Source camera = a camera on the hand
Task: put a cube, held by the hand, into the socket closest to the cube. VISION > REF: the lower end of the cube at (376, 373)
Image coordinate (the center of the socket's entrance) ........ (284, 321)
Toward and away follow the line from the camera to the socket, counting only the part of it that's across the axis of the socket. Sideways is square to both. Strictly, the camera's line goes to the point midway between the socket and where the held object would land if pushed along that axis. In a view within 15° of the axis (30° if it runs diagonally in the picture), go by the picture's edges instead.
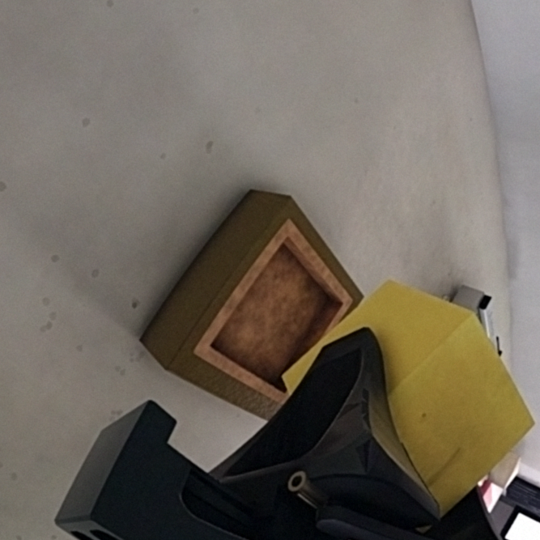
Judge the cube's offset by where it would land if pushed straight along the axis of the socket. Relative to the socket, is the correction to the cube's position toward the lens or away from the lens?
Toward the lens
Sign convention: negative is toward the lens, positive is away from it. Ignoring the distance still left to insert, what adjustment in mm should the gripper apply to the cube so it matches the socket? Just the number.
-13.0
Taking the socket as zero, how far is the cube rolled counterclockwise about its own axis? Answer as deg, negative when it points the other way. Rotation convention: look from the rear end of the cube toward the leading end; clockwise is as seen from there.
-7
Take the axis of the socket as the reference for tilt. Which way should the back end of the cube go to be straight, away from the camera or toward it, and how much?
Away from the camera, 29 degrees.
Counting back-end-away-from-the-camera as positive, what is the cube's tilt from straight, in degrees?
-29 degrees
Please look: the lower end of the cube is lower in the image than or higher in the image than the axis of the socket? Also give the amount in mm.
1.7 mm lower
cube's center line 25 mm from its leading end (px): (401, 397)
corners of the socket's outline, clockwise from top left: (287, 235), (343, 303), (284, 393), (208, 346)
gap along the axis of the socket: 51.2 mm
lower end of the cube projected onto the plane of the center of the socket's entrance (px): (298, 333)
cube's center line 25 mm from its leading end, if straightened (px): (423, 397)
